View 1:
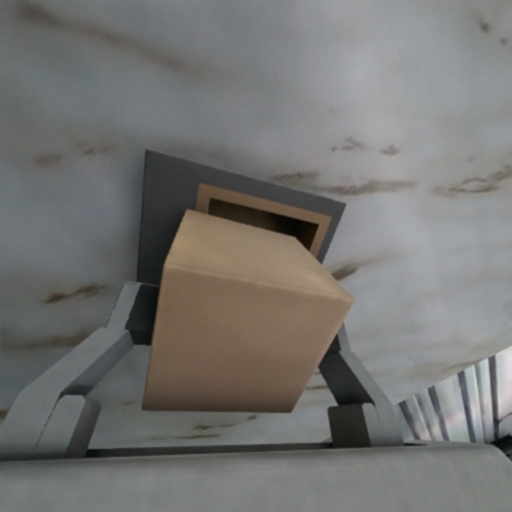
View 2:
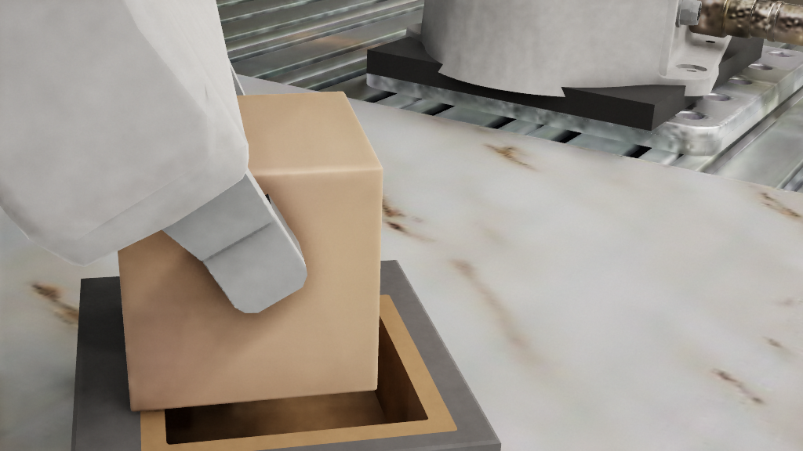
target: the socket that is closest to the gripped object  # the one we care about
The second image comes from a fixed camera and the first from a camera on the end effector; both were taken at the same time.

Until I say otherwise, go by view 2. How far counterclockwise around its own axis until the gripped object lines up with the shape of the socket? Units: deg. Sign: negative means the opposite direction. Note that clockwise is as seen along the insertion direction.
2
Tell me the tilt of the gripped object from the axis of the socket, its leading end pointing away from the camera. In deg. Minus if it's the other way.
1
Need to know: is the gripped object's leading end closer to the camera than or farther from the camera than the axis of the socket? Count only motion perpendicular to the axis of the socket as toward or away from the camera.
farther
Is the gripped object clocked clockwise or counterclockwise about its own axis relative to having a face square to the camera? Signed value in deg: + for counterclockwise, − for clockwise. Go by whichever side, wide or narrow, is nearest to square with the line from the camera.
3
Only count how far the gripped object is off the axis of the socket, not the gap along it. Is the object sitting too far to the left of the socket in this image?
Yes
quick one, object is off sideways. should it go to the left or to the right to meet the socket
to the right
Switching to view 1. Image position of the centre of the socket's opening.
x=253, y=262
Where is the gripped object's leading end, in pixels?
x=230, y=271
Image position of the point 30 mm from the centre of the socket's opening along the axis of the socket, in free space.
x=262, y=290
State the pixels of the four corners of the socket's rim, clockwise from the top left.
x=209, y=197, x=319, y=223, x=286, y=311, x=191, y=299
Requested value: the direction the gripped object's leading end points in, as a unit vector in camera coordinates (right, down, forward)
[-0.16, -0.42, 0.89]
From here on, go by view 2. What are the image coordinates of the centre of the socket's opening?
x=283, y=365
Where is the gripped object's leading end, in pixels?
x=248, y=340
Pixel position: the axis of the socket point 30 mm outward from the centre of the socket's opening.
x=283, y=261
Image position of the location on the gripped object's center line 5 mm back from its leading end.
x=248, y=324
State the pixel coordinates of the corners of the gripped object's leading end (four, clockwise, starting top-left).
x=136, y=297, x=342, y=283, x=379, y=391, x=131, y=413
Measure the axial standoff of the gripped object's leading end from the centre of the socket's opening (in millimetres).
2 mm
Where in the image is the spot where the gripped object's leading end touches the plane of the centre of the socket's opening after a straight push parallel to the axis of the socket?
x=248, y=346
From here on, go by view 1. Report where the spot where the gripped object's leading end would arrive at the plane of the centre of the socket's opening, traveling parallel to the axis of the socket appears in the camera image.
x=230, y=270
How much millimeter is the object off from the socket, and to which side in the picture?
14 mm to the left
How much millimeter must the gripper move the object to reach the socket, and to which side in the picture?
14 mm to the right
